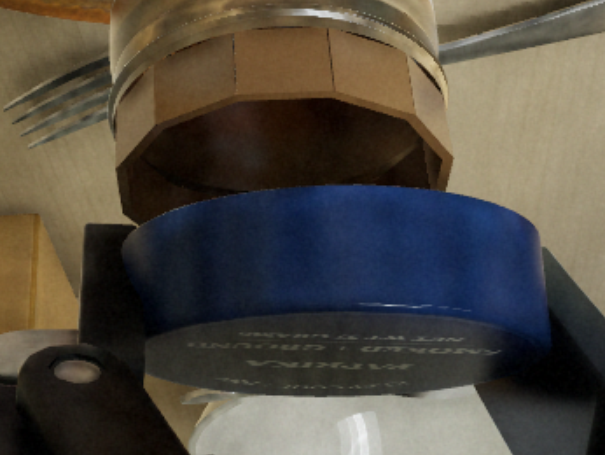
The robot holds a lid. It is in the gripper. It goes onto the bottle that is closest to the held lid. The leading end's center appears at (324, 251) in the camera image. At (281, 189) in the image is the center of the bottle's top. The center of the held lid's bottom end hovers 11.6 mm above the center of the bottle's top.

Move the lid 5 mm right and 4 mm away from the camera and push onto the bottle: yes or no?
No. That move goes the wrong way. Swing the lid's back end 10.9° toward the camera, pivoting on its leading end. Shift the lid 5 mm left and 4 mm away from the camera. Then slide it straight on.
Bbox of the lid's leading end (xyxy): [122, 183, 539, 302]
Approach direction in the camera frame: [0.03, -0.81, 0.58]
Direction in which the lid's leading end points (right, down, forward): [0.03, -0.91, 0.42]
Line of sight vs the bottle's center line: 59.9°
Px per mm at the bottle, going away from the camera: 3.8
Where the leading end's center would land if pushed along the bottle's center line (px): (316, 171)
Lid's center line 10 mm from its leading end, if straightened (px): (332, 326)
